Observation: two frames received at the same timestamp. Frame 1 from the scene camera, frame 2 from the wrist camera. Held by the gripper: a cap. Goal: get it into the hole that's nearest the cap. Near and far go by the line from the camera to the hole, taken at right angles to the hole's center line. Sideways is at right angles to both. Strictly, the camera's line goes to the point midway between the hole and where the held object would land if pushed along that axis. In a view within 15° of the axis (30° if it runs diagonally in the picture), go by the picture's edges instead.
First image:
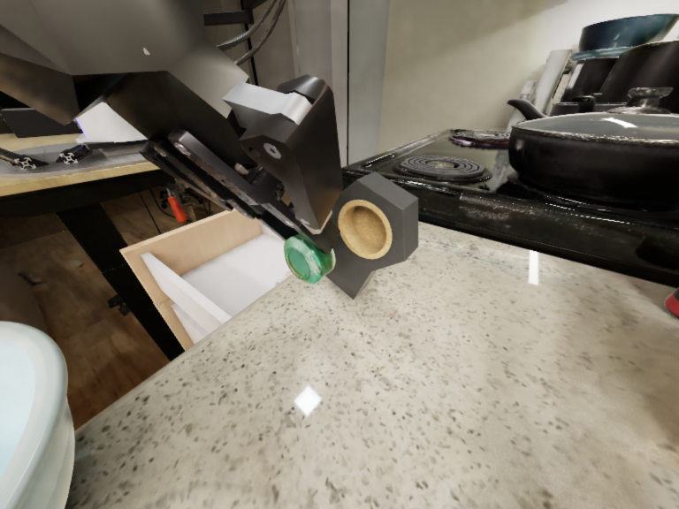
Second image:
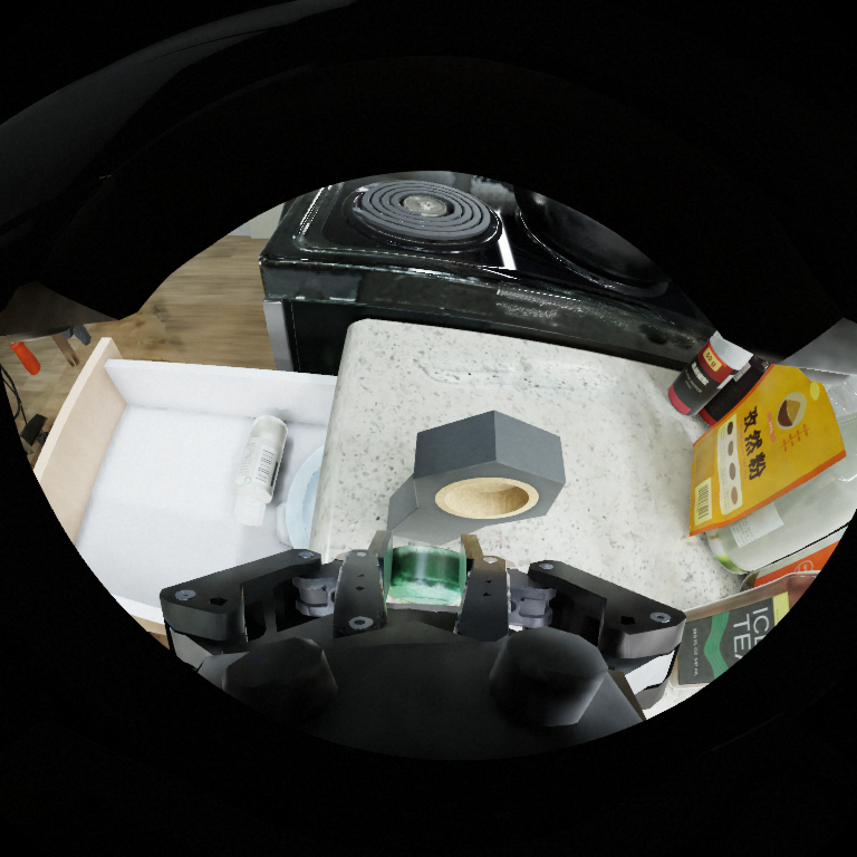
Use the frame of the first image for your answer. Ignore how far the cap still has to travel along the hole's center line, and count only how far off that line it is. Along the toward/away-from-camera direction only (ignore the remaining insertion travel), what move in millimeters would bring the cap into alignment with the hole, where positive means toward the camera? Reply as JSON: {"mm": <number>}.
{"mm": 29.3}
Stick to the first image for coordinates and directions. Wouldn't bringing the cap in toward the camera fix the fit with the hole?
Yes
